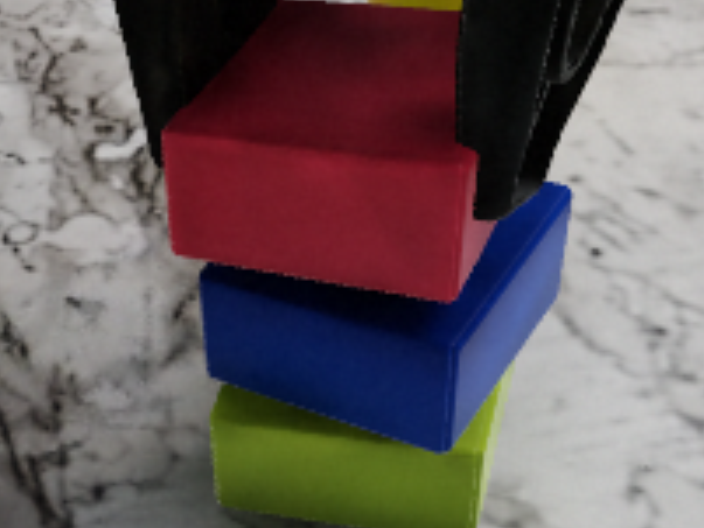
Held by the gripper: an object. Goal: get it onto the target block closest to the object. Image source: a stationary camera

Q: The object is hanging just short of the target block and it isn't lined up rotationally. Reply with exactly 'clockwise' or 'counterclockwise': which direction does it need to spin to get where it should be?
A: clockwise

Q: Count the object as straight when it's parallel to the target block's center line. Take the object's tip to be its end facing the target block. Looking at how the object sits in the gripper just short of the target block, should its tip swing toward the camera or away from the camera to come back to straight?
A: Its tip should swing 3° away from the camera.

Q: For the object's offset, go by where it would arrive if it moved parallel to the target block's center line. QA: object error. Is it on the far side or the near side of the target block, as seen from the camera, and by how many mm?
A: Far side, 1.1 mm

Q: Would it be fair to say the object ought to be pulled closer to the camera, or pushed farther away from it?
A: pulled

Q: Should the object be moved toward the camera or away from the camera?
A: toward the camera

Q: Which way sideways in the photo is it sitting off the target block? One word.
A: left
